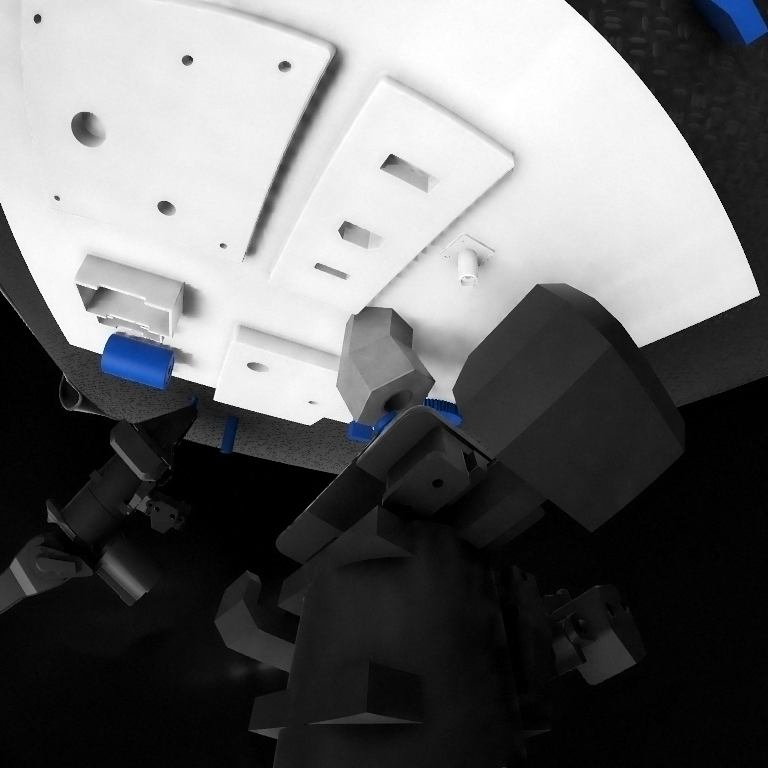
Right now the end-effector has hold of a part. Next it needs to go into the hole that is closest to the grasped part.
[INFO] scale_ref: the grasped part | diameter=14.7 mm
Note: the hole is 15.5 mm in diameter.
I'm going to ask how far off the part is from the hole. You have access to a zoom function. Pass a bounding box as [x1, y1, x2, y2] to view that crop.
[320, 350, 430, 460]
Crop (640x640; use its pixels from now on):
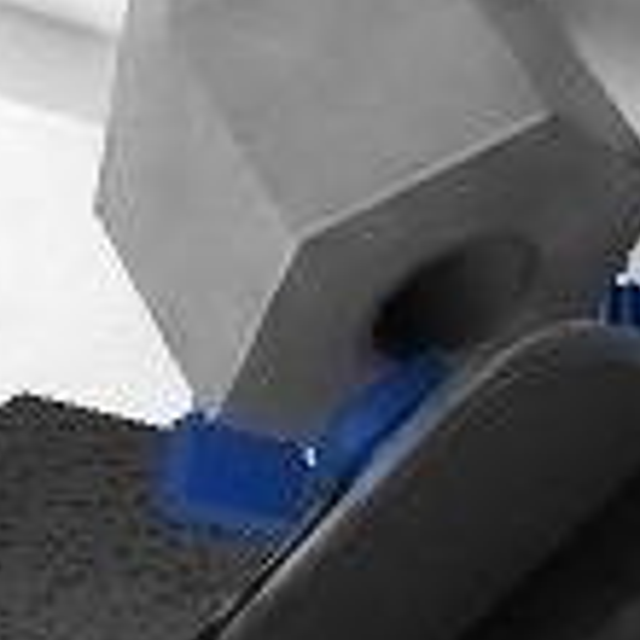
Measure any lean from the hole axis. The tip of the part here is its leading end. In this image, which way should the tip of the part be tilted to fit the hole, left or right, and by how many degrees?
Right, 8 degrees
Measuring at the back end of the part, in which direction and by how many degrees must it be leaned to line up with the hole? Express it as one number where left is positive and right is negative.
+8°
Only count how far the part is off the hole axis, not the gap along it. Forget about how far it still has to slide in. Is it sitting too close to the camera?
Yes
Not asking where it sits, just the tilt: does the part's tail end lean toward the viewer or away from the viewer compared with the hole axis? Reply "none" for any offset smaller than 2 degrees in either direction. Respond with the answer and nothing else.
away
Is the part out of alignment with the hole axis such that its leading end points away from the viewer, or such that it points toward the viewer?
toward
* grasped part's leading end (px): (376, 403)
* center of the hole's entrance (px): (448, 303)
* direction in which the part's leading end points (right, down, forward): [-0.62, -0.73, 0.28]
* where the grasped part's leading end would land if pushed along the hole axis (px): (339, 341)
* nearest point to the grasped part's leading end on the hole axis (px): (486, 363)
